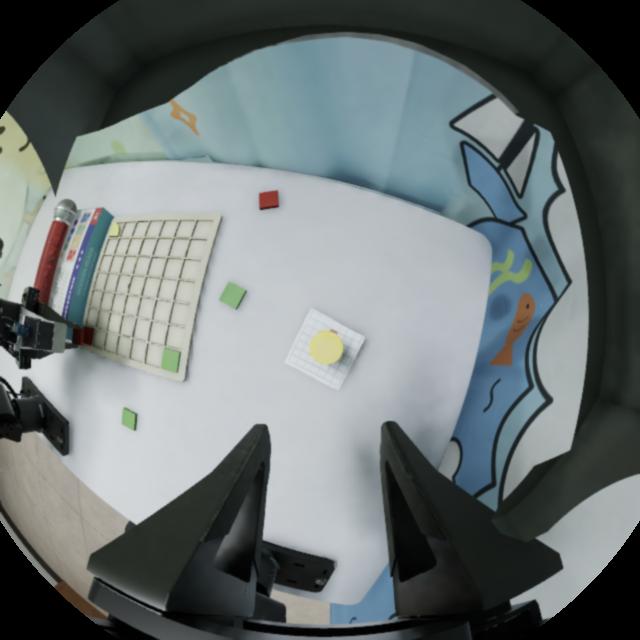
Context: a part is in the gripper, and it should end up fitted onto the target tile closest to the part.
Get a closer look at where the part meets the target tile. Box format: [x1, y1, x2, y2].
[30, 290, 130, 390]
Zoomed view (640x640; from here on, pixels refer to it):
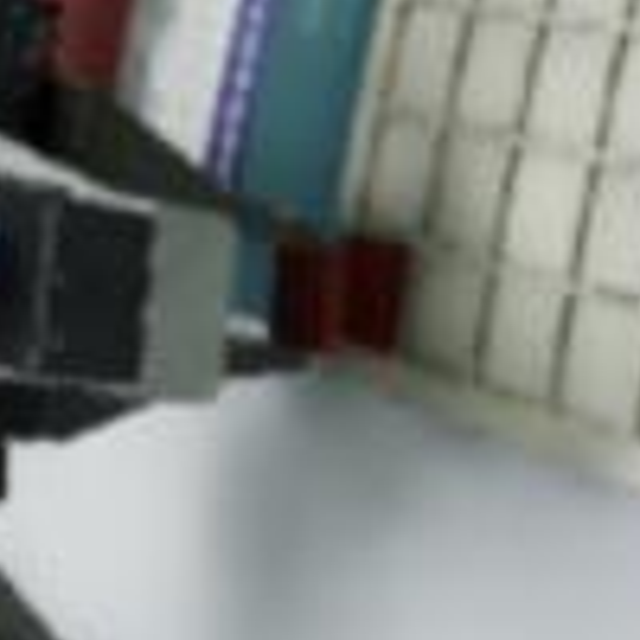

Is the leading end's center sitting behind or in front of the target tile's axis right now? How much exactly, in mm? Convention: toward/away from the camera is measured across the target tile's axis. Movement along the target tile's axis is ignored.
Can't tell exactly from this view: somewhere between 4.0 mm behind and 16.0 mm behind. I'd look again from closer, or from another side.

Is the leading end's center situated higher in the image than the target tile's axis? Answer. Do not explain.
no

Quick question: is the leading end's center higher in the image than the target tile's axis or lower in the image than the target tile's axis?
lower

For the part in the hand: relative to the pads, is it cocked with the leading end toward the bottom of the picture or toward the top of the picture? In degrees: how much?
Can't tell exactly from this view: somewhere between 31° up and 34° down. A closer look or another angle would help.
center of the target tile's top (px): (365, 290)
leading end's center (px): (314, 299)
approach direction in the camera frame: [0.02, 0.15, 0.99]
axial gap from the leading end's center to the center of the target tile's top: 11.8 mm
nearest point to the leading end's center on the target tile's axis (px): (331, 285)
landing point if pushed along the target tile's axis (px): (349, 303)
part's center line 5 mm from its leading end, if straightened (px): (299, 296)
